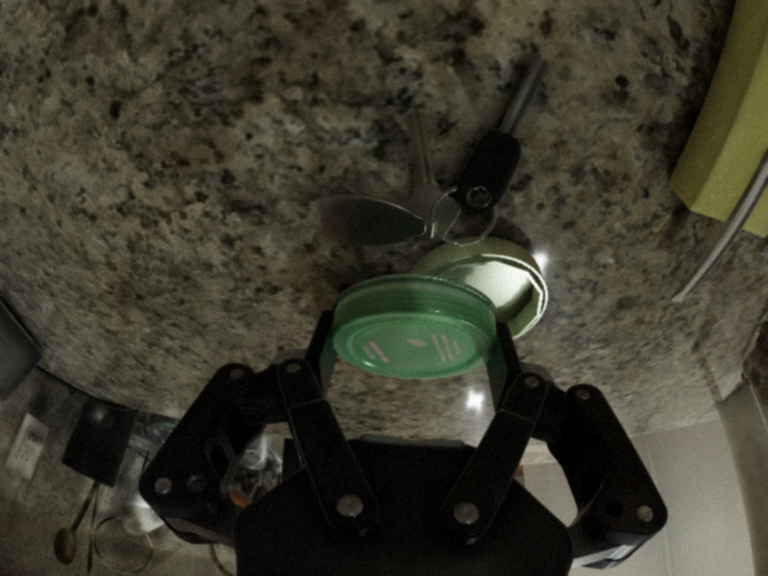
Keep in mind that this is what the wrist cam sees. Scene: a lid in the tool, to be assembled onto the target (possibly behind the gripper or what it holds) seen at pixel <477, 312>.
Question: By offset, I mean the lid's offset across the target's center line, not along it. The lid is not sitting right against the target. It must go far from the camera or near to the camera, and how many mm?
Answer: Far from the camera, by 7.2 mm.
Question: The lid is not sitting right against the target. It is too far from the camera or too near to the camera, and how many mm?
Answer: Too near to the camera, by 7.2 mm.
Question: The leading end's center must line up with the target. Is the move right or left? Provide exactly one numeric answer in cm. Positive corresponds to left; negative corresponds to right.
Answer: -2.86
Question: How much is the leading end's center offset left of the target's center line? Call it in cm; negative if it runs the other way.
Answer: +2.86
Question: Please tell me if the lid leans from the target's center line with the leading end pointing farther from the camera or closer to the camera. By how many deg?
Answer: 10 degrees closer
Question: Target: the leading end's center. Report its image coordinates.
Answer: (414, 321)
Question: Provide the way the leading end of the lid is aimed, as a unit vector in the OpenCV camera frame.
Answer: [0.08, -0.83, 0.55]
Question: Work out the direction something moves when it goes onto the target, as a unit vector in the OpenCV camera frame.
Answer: [0.05, -0.72, 0.69]
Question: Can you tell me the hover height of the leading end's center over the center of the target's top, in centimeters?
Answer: 0.84
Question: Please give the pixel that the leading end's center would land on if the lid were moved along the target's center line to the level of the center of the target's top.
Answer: (414, 307)
